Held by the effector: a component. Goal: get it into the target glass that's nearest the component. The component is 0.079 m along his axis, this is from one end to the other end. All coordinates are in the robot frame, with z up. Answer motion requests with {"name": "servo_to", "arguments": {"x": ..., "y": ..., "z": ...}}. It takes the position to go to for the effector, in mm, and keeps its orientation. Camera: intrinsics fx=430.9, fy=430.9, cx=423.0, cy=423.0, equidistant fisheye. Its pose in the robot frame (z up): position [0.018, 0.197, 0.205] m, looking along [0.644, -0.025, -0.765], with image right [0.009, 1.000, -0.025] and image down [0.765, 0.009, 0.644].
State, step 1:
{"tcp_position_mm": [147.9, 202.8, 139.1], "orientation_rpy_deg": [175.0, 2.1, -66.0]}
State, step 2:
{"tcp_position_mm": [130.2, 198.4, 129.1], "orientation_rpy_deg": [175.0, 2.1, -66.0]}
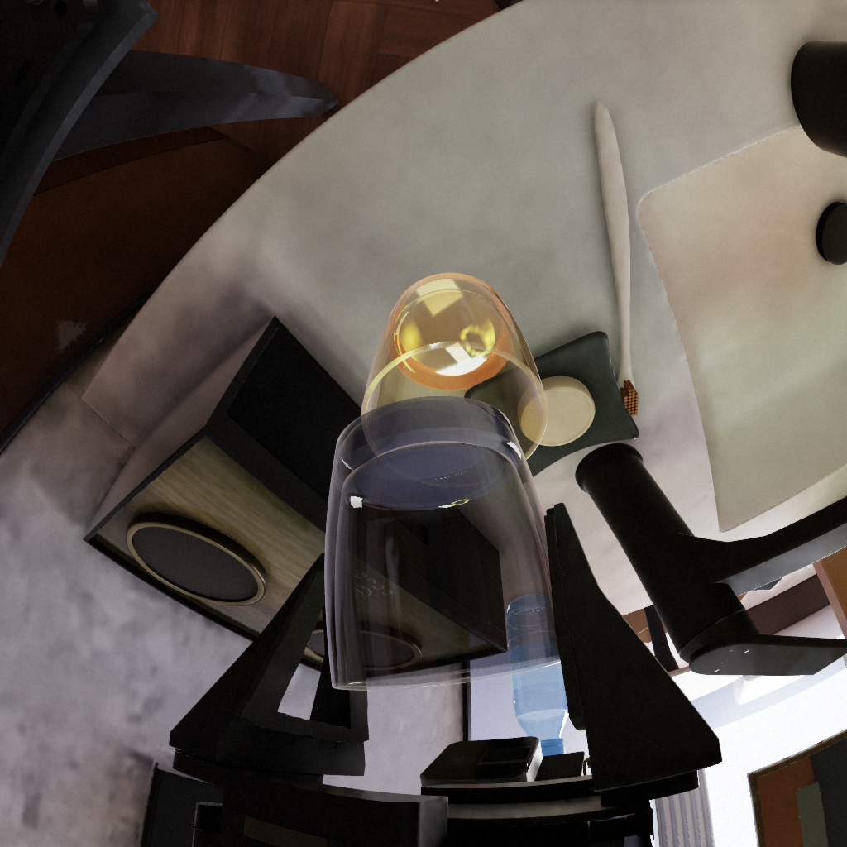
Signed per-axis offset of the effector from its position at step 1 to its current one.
[-17.7, -4.4, -10.0]
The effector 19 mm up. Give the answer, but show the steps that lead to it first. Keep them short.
Now at [130.2, 198.4, 129.1]
Move by [0.0, 0.0, 19.0]
x: 130.2 + 0.0 = 130.2
y: 198.4 + 0.0 = 198.4
z: 129.1 + 19.0 = 148.1
Final answer: {"name": "servo_to", "arguments": {"x": 130.2, "y": 198.4, "z": 148.1}}
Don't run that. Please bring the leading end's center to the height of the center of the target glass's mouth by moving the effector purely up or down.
{"name": "servo_to", "arguments": {"x": 130.2, "y": 198.4, "z": 116.0}}
